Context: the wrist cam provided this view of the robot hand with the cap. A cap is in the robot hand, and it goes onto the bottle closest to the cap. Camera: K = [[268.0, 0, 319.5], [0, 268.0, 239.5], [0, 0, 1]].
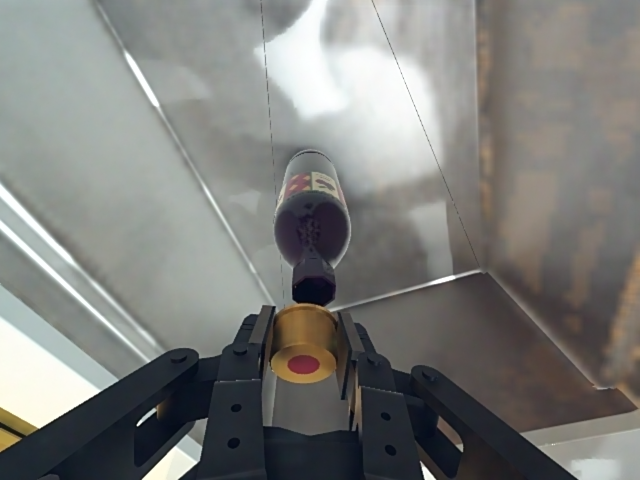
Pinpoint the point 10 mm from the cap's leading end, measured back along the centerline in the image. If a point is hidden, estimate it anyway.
(304, 345)

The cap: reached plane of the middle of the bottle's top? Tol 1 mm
No

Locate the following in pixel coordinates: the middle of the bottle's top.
(313, 292)

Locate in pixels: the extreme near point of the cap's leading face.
(304, 303)

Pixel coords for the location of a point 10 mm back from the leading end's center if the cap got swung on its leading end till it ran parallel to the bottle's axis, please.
(304, 344)

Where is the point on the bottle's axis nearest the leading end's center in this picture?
(314, 323)

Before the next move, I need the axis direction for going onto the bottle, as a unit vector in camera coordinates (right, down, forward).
[-0.04, -0.51, 0.86]

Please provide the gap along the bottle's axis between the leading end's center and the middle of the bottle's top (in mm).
22.3

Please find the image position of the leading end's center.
(304, 327)

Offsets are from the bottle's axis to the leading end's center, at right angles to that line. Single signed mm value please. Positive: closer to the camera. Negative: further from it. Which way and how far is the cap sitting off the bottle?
-2.7

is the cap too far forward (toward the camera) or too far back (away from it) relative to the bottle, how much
too far back, 2.7 mm

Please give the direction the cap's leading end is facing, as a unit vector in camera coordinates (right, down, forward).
[-0.02, -0.53, 0.85]

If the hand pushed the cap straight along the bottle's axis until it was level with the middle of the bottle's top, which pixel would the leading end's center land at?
(305, 296)
